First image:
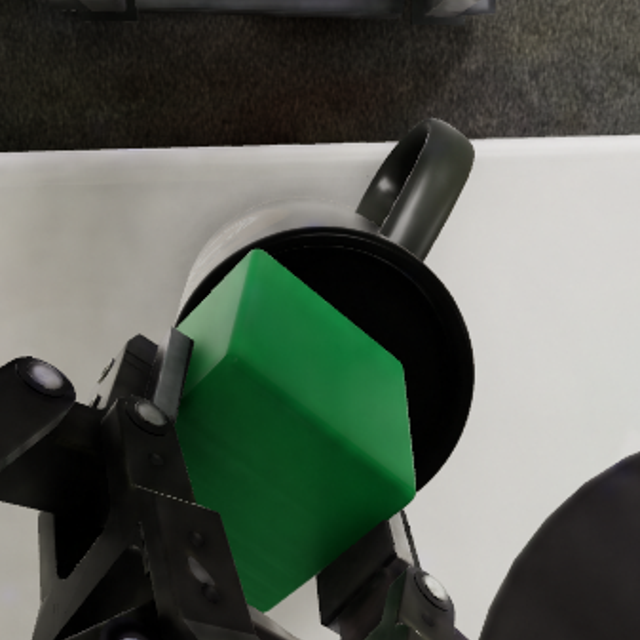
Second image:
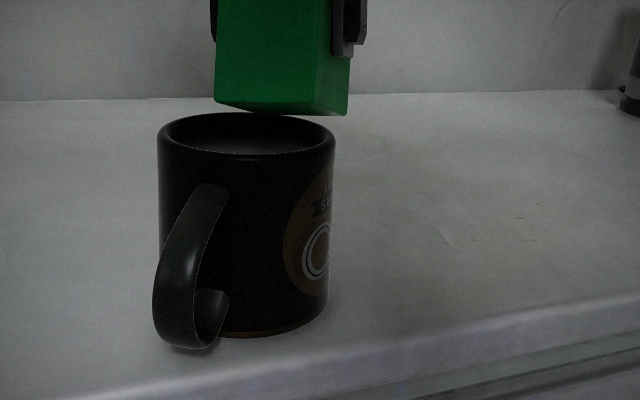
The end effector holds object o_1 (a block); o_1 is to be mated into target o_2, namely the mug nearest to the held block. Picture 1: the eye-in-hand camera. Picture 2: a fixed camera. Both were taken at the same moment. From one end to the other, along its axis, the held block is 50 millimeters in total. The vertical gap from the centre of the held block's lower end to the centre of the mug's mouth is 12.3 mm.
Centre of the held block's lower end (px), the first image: [269, 366]
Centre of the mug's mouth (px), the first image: [322, 385]
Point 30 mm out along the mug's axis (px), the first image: [333, 423]
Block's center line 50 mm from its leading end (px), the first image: [247, 502]
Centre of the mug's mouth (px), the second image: [247, 130]
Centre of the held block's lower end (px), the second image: [283, 109]
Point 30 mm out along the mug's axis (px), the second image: [248, 69]
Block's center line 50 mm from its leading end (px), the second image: [289, 4]
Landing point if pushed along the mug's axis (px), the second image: [282, 134]
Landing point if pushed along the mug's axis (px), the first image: [267, 353]

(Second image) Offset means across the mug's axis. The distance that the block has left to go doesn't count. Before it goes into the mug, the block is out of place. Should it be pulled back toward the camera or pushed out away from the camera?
Pushed out

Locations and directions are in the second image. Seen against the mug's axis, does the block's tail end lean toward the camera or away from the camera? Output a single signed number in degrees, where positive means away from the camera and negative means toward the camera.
19

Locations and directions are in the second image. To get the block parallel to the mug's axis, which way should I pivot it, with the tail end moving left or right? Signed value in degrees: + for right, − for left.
-2

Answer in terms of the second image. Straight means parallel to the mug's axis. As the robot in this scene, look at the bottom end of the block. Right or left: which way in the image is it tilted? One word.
left

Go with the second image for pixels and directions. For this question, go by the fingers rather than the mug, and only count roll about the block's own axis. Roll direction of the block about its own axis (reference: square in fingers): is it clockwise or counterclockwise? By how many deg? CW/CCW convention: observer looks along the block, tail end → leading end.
Clockwise, 5°

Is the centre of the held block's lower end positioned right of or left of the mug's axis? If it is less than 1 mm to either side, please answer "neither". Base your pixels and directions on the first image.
Left

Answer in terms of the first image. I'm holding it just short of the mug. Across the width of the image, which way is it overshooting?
To the left.
